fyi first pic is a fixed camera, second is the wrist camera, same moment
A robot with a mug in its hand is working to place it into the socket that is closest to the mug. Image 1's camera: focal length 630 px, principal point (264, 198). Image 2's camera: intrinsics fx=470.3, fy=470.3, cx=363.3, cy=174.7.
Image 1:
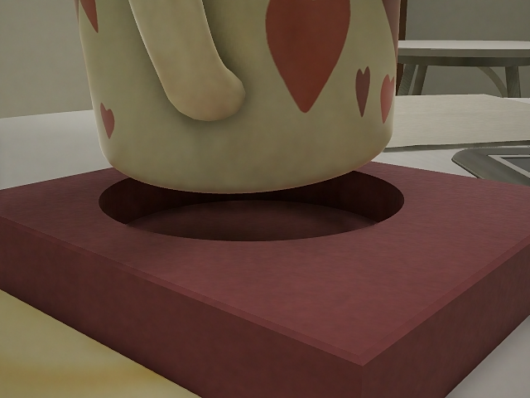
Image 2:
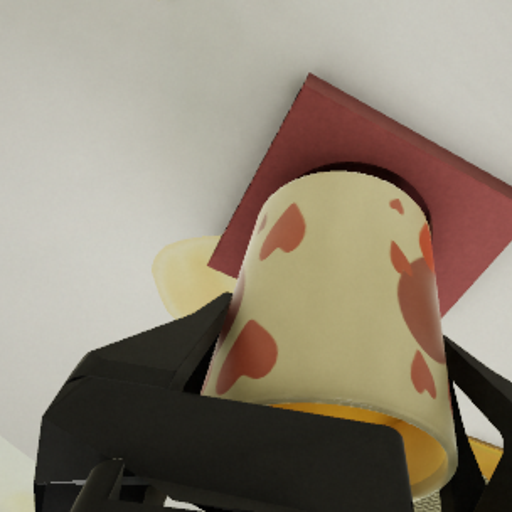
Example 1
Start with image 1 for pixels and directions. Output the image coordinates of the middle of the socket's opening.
(252, 191)
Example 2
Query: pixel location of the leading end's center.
(247, 138)
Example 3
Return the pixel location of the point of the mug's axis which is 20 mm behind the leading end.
(243, 67)
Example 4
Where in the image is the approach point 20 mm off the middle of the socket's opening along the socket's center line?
(251, 118)
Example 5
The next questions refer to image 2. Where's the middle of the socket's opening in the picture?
(351, 234)
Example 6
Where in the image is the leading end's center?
(343, 235)
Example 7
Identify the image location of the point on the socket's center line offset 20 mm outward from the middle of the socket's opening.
(349, 259)
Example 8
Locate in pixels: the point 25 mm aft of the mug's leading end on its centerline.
(339, 278)
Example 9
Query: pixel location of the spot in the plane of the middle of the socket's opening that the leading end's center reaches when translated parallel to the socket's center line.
(344, 220)
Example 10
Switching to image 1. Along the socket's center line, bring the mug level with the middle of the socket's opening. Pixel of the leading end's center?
(247, 183)
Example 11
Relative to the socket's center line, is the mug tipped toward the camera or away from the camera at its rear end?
toward
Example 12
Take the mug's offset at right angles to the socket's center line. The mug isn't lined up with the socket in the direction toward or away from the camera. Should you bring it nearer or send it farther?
Nearer
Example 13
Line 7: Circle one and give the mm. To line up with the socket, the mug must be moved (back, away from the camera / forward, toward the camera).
Forward, toward the camera, 9 mm
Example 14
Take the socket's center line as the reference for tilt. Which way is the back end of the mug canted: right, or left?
It's canted left.
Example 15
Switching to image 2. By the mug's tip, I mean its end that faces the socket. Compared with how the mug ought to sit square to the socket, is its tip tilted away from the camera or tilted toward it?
Toward it
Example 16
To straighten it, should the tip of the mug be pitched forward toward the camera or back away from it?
The tip should be pitched back away from the camera.
